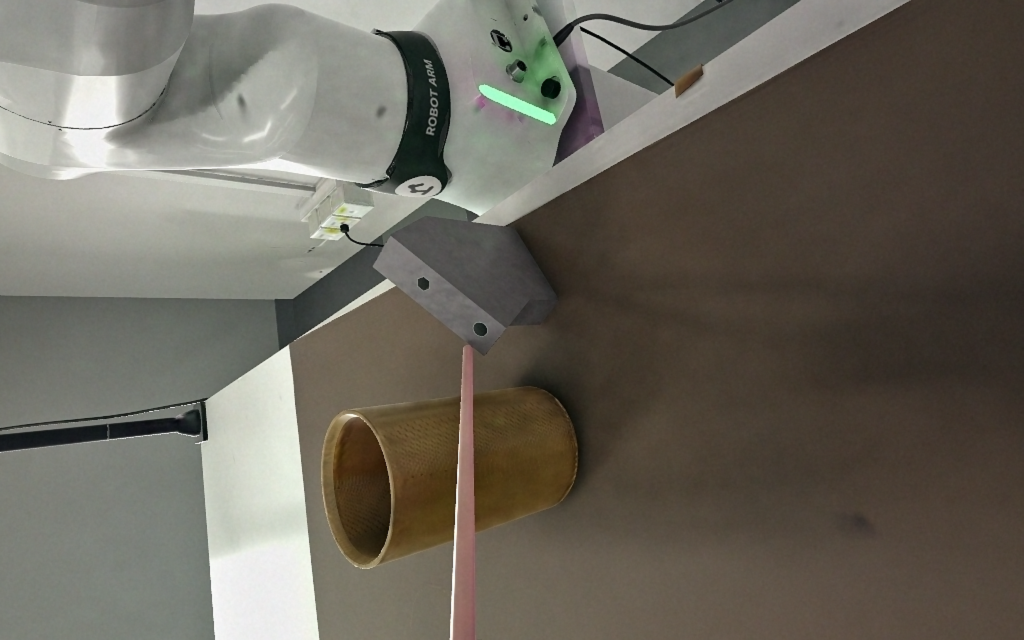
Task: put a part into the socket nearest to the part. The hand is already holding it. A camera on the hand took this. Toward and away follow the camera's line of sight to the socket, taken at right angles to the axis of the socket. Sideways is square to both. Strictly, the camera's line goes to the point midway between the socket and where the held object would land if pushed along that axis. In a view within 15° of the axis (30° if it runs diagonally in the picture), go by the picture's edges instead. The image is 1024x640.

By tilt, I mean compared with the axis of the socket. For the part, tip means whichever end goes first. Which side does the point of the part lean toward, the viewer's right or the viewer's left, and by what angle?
The viewer's left, 19°
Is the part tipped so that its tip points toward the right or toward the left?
Its tip points toward the left.
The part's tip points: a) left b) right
a
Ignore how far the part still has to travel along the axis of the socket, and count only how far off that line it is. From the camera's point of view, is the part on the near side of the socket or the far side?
The far side.
